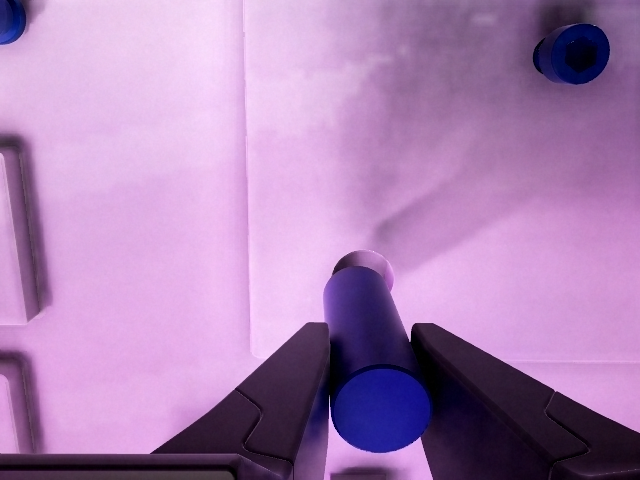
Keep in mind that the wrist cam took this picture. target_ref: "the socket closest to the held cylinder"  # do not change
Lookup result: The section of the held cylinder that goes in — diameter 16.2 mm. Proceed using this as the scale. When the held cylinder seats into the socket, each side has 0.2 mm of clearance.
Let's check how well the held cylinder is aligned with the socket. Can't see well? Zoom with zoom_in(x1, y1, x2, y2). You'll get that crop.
zoom_in(240, 150, 500, 410)
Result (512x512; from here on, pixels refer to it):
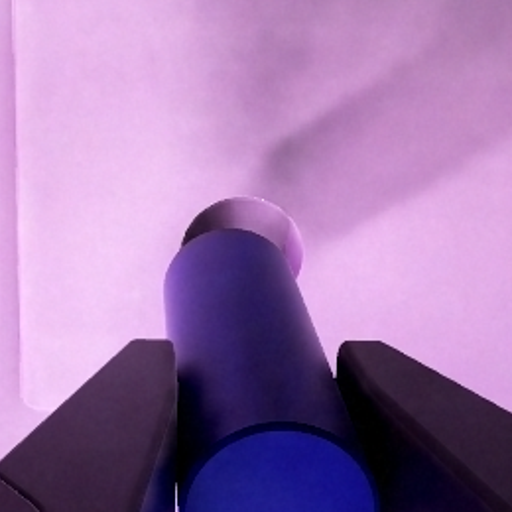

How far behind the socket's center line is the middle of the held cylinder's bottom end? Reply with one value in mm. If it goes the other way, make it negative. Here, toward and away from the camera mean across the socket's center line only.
-2.5

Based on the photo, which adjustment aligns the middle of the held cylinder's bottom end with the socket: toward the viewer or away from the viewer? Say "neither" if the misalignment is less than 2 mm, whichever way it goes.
away

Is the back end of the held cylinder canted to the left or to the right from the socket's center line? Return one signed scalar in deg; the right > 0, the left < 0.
0

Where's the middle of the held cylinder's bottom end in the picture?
(228, 289)

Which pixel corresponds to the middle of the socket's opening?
(241, 255)

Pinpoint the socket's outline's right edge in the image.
(302, 243)

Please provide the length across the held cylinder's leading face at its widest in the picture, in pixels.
132

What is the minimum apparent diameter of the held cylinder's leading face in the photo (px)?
122

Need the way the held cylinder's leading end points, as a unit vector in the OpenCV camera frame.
[-0.01, -0.27, 0.96]

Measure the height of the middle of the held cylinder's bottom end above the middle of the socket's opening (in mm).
16.9

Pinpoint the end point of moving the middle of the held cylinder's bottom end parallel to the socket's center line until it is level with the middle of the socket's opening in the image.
(219, 242)
